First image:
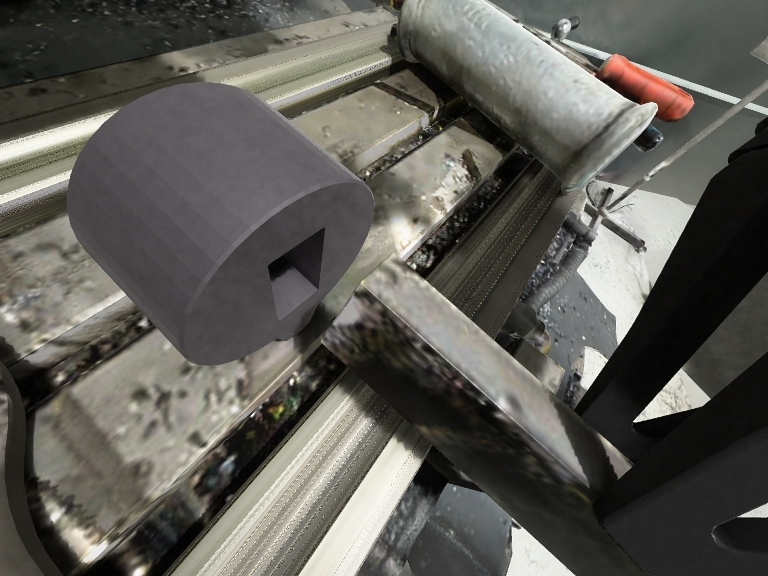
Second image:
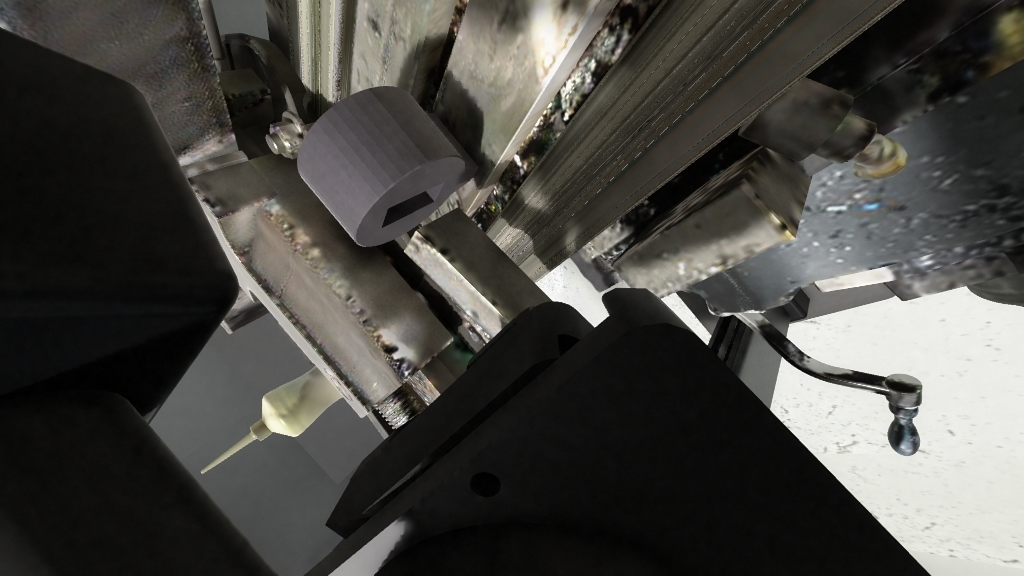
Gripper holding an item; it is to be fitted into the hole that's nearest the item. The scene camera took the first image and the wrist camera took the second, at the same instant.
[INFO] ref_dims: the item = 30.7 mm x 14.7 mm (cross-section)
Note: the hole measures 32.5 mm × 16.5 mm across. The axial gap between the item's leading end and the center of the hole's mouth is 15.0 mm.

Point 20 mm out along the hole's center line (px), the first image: [352, 330]
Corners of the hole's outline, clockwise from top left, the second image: [388, 208], [445, 181], [434, 201], [381, 228]
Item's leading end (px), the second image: [432, 227]
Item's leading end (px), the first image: [353, 300]
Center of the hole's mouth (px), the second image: [413, 204]
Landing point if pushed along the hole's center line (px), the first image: [313, 263]
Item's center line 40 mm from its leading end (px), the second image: [496, 291]
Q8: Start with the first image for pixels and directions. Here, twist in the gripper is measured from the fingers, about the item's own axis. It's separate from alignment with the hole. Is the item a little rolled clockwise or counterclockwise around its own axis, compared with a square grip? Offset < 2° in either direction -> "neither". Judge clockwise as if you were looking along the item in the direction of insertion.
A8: Counterclockwise
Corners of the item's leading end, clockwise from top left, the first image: [359, 281], [394, 250], [349, 311], [319, 341]
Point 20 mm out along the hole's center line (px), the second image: [441, 238]
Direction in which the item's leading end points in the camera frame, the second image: [-0.71, -0.70, -0.04]
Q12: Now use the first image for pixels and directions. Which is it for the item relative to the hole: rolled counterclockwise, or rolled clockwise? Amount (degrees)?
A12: Clockwise, 12.7°
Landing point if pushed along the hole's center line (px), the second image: [410, 201]
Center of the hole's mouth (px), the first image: [298, 280]
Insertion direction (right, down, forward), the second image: [-0.64, -0.77, -0.03]
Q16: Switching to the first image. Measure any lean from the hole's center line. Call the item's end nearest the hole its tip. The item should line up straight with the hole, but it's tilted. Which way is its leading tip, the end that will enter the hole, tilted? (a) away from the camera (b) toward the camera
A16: b
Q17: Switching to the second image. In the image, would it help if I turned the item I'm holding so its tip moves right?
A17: Yes
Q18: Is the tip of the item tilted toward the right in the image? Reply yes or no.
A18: no
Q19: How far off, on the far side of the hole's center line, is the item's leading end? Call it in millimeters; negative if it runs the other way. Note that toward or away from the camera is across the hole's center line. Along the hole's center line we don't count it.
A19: -6
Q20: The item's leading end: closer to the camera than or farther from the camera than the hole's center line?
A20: Closer
